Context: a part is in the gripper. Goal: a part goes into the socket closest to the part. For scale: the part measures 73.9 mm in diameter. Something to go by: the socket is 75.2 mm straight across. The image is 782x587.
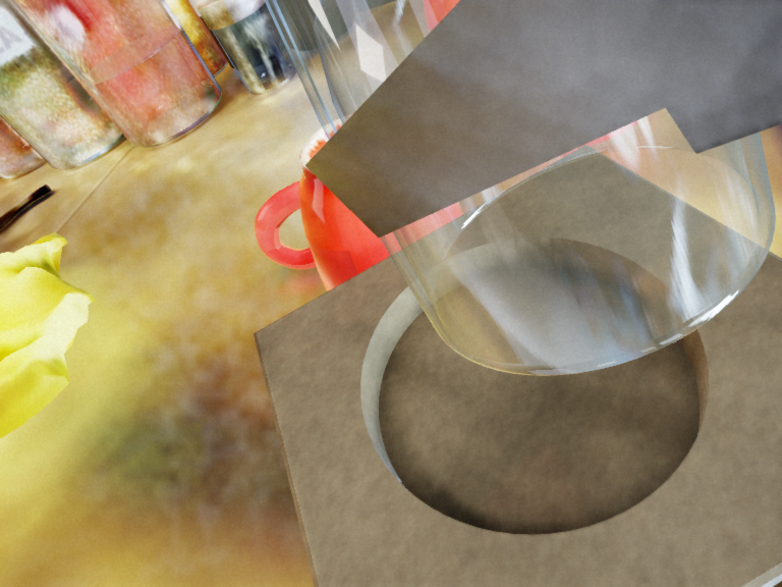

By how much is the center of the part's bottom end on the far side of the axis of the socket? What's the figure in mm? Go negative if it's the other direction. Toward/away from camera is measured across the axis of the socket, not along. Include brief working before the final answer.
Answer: Leading end at (570, 245), socket at (512, 355)
Gap along the axis ≈ 9.9 mm
Pushed straight in, it lands at (573, 273)
Its miss has a component of 71.8 px away from the camera
Scale that way ≈ 3.38 px/mm
Offset = 71.8 / 3.38 = 21.2 mm
So: 21.2
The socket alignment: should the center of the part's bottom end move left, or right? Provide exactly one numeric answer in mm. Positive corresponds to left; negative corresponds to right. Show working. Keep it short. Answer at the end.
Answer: Leading end at (570, 245), socket at (512, 355)
Gap along the axis ≈ 9.9 mm
Pushed straight in, it lands at (573, 273)
Its miss has a component of 73.5 px right
Scale that way ≈ 4.39 px/mm
Offset = 73.5 / 4.39 = 16.7 mm
So: 16.7
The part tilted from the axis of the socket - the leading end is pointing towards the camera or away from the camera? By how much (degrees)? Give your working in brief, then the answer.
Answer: If it were straight, the part would be seen about 44° from end-on
It's seen about 51° from end-on
Its upper end leans 51 - 44 = 7° away from the camera, so its leading end points towards the camera
So: 7° towards
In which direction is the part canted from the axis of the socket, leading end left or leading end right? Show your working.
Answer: Leading end at (570, 245)
20 mm back along its center line: (541, 177)
If it were straight, that would be at (564, 177)
The difference has a component of 21.8 px left
At about 5.2 px/mm, that's 21.8 / 5.2 = 4.2 mm
Its upper end leans asin(4.2 / 20) = 12° that way, so its leading end points right
So: Right
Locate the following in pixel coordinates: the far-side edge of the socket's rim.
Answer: (500, 240)
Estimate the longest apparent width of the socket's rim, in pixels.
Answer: 348
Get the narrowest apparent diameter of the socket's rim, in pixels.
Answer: 295
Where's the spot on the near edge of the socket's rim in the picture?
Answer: (532, 534)
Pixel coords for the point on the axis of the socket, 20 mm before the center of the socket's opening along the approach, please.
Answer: (497, 302)
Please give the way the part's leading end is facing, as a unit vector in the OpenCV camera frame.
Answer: [0.51, 0.67, 0.54]
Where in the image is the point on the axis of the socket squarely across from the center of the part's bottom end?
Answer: (505, 330)
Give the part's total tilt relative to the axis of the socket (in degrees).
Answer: 14
